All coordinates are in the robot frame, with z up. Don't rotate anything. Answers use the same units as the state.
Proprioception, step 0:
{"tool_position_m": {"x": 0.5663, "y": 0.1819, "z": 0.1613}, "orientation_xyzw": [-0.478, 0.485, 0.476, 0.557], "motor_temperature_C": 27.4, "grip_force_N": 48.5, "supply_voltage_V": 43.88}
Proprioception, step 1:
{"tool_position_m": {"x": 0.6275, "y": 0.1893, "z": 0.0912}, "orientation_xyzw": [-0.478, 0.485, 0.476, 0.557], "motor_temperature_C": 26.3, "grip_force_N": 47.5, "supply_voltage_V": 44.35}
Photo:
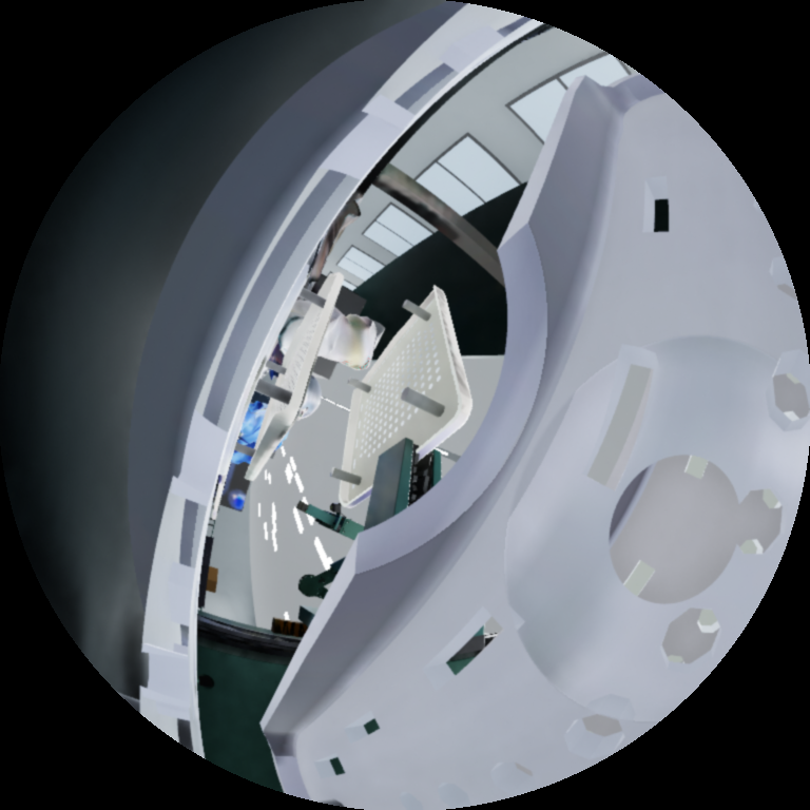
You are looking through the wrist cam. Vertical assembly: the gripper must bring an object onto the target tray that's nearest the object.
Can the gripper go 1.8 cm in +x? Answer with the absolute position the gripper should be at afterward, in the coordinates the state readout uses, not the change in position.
{"x": 0.6455, "y": 0.1893, "z": 0.0912}

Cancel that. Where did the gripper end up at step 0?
{"x": 0.5663, "y": 0.1819, "z": 0.1613}

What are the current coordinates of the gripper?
{"x": 0.6275, "y": 0.1893, "z": 0.0912}
